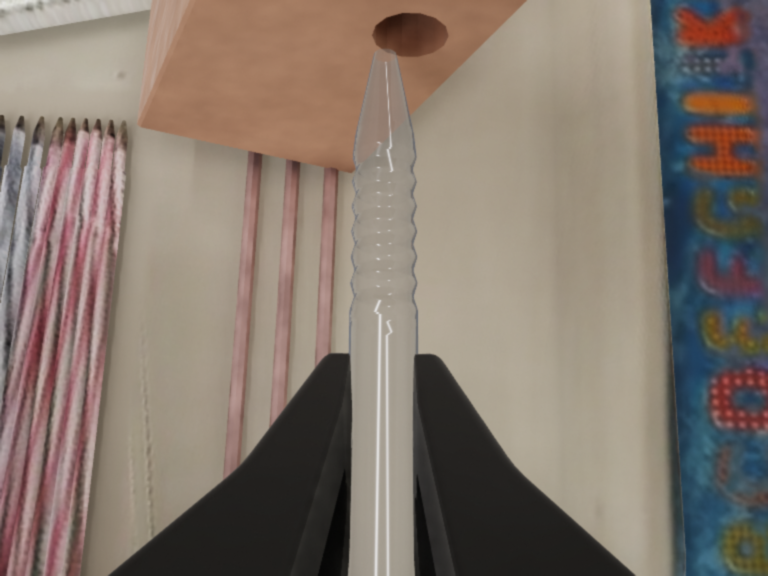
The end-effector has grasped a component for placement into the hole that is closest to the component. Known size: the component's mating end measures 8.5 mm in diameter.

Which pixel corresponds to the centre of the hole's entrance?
(410, 35)
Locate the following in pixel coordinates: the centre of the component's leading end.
(385, 55)
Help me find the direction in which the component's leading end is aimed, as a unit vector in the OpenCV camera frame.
[0.00, -0.94, 0.34]
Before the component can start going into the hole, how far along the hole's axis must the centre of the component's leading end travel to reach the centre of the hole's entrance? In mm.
2.5 mm
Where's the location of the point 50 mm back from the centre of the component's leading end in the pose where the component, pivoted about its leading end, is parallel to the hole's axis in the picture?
(377, 368)
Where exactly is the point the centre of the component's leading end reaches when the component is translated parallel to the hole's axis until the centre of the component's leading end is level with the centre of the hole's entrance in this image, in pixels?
(385, 41)
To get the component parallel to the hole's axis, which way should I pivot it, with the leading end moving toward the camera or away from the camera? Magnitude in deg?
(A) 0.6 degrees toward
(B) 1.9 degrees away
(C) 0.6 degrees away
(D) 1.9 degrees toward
D
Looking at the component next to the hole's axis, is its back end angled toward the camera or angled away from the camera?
toward
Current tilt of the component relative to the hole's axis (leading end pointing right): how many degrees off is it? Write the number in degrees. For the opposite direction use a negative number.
-1.0
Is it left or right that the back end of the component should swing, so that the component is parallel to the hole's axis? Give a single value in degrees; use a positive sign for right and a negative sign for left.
-1.0
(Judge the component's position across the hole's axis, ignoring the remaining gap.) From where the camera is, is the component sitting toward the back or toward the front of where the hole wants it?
back
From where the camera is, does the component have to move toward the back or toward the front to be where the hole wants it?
front
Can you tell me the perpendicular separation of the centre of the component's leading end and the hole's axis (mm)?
4.2 mm
